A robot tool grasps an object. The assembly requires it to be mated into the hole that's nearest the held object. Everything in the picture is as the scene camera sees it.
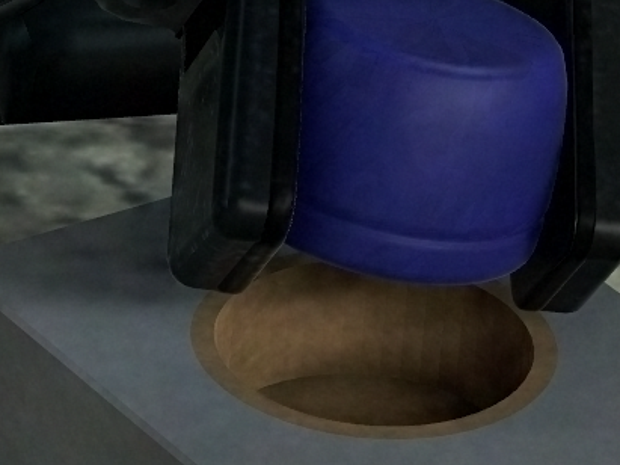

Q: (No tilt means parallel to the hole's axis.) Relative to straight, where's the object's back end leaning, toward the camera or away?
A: It's leaning away from the camera.
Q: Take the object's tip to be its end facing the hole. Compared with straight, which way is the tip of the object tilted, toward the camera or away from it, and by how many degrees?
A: Toward the camera, 7°
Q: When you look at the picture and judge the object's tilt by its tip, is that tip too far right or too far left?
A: The tip is too far left.
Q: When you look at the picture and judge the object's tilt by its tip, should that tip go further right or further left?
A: The tip should go further right.
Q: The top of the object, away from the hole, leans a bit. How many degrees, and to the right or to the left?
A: 7° to the right
